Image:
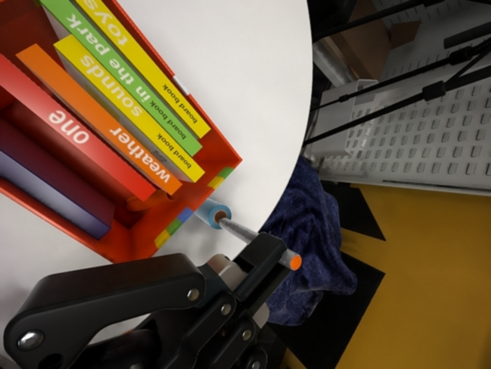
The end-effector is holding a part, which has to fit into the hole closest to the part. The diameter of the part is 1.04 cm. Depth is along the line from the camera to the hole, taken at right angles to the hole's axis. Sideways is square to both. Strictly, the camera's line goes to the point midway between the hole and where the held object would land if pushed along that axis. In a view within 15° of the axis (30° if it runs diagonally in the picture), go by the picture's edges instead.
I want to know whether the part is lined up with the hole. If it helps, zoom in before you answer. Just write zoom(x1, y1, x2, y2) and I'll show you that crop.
zoom(160, 170, 260, 270)
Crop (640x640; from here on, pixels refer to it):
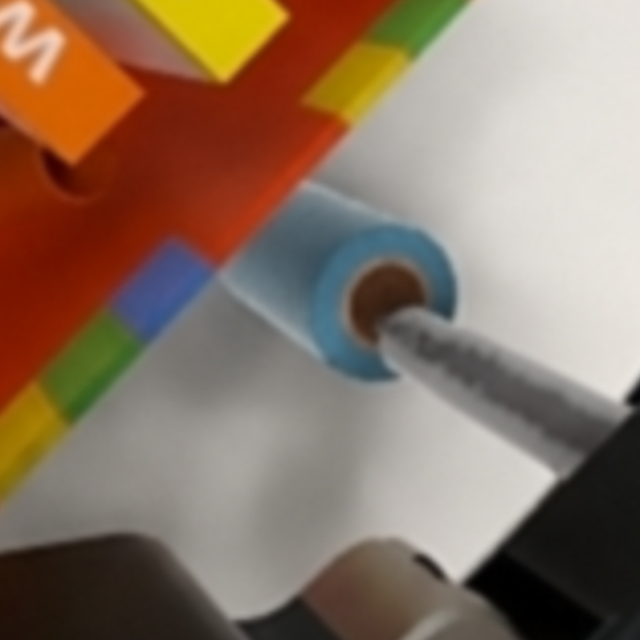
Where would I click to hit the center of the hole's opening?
[387, 304]
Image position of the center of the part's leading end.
[379, 322]
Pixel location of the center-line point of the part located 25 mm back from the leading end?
[457, 365]
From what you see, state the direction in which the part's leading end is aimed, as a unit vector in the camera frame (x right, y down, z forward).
[-0.51, -0.08, 0.86]
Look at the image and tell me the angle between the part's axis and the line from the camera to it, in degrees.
27
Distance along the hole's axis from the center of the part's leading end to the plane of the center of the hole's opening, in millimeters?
5.6 mm
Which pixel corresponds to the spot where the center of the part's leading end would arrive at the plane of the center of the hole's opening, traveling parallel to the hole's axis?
[365, 313]
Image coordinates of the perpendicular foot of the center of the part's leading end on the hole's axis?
[402, 313]
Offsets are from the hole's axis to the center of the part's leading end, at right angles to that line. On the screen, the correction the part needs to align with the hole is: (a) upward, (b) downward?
(a) upward
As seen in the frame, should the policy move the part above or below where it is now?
Above
